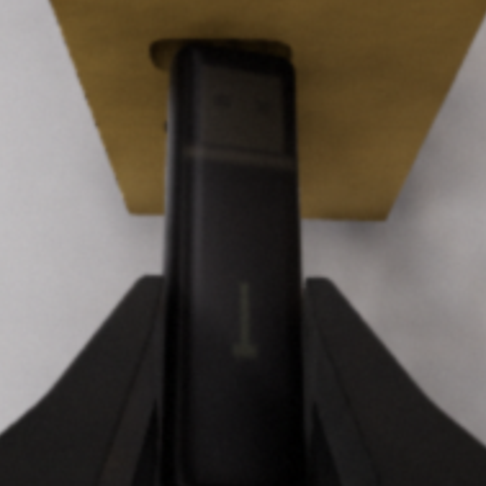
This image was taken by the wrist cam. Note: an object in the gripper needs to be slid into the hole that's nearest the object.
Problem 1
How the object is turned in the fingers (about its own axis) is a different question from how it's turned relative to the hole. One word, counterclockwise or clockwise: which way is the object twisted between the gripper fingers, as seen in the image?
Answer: clockwise
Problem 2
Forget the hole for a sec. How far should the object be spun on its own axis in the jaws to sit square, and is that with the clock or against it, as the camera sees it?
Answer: 20 degrees against the clock
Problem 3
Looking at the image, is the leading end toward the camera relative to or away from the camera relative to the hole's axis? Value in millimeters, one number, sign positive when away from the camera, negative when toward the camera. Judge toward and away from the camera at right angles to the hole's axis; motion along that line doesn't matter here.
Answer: -0.3
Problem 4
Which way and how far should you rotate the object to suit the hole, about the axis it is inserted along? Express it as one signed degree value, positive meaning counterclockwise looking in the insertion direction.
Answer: +21°
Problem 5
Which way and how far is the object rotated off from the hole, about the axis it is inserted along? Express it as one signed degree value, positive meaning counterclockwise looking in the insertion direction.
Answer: -21°
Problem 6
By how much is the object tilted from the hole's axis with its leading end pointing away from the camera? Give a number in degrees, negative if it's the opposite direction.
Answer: +1
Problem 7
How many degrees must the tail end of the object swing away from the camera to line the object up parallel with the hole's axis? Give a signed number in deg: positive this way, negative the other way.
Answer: +1
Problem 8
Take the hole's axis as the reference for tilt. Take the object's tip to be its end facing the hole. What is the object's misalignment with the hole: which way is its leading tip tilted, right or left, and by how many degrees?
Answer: Left, 2 degrees
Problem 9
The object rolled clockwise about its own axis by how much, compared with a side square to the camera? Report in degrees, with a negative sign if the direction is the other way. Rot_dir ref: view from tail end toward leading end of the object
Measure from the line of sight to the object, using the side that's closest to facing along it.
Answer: +20
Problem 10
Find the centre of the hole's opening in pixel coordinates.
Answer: x=220, y=57
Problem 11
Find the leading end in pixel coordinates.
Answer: x=232, y=59
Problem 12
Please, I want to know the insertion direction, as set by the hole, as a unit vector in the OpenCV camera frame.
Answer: [0.03, -0.89, 0.44]
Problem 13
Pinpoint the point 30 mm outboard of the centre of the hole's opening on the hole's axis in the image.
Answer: x=213, y=258
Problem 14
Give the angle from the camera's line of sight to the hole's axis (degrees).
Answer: 63 degrees
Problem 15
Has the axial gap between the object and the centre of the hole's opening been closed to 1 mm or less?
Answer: Yes
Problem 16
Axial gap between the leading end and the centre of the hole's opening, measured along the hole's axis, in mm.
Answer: 0.5 mm
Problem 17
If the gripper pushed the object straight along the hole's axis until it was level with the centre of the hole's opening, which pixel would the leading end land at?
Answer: x=232, y=56
